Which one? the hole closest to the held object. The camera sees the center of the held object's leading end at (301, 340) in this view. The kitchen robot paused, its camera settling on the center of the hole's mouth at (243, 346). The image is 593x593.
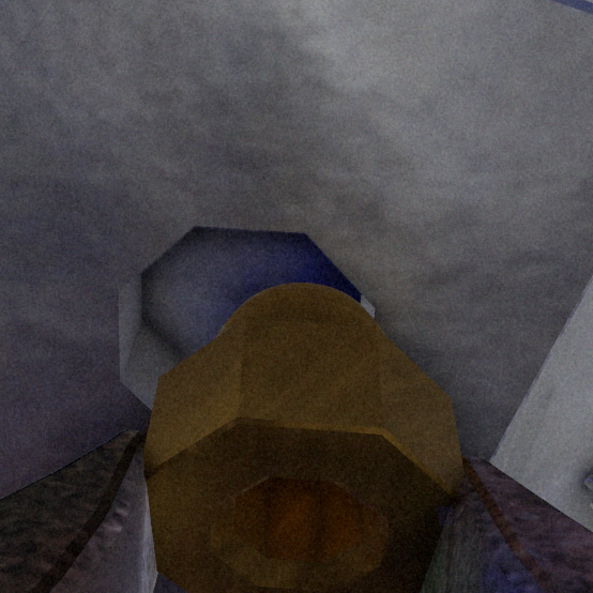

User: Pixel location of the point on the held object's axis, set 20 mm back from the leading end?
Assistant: (297, 515)
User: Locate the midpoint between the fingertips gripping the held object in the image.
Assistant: (296, 484)
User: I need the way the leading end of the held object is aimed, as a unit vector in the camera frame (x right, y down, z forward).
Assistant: [0.08, -0.60, 0.79]
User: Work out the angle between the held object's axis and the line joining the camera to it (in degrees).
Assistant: 40°
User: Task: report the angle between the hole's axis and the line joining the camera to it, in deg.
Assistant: 30°
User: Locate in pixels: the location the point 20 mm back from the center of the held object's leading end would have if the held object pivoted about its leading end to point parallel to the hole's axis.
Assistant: (301, 475)
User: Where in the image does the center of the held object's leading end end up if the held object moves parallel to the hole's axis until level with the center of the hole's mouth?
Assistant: (301, 328)
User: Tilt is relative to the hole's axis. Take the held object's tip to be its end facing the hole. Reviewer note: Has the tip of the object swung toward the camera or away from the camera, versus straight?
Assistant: The tip has swung 11° toward the camera.
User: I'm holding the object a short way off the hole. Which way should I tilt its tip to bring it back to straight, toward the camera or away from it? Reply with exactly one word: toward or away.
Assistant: away
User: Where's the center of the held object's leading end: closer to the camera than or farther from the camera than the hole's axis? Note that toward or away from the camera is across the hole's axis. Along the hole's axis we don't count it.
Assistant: closer
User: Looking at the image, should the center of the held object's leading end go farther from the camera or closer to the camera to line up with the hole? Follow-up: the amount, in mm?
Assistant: farther, 2.3 mm
